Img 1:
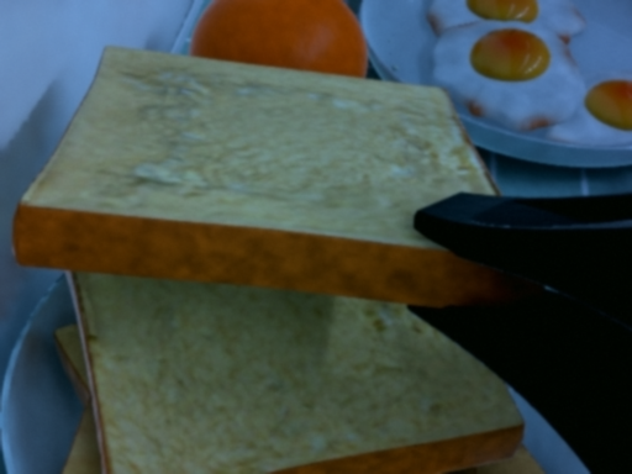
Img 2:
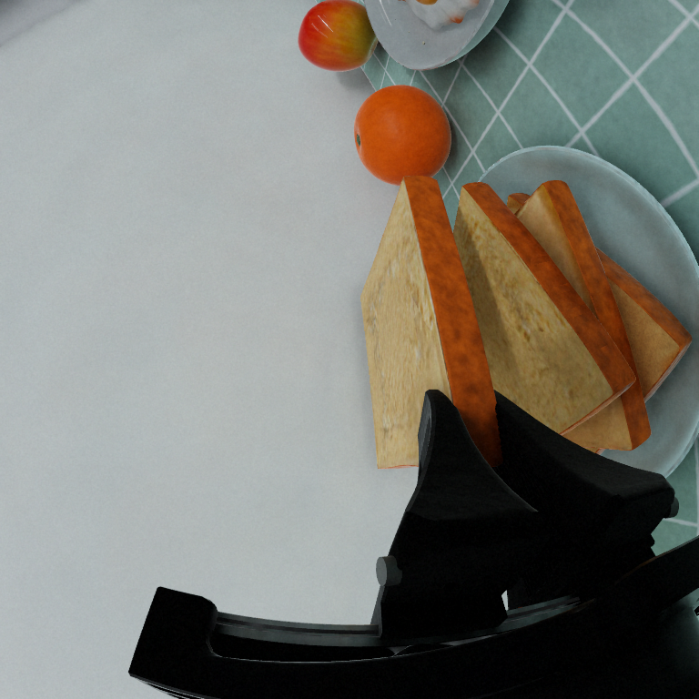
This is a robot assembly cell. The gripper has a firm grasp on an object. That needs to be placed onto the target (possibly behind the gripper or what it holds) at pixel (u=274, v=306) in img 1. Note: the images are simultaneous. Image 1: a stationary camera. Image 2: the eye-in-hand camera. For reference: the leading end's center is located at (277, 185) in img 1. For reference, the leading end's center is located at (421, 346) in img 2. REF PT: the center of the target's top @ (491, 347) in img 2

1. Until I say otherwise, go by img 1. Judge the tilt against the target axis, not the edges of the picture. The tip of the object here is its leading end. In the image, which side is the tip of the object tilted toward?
Left

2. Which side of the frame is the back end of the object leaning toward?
Right

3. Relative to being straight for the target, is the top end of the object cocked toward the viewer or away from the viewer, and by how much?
Away from the viewer, 14°

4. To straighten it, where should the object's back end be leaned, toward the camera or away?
It should be leaned toward the camera.

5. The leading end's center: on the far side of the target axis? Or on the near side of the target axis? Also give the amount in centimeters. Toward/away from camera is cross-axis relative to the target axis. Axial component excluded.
Far side, 1.19 cm

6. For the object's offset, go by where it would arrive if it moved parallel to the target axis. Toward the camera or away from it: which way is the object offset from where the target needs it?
Away

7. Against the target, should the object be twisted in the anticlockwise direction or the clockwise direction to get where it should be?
anticlockwise

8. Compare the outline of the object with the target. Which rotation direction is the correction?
Counterclockwise
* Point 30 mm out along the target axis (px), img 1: (281, 227)
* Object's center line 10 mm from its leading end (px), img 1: (282, 151)
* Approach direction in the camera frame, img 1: [-0.09, 0.74, 0.66]
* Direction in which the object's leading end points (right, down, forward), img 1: [-0.15, 0.87, 0.47]
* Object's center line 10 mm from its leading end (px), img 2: (401, 347)
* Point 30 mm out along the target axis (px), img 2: (440, 365)
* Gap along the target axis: 3.49 cm
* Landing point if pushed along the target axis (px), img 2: (480, 327)
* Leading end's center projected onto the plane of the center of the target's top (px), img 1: (270, 276)
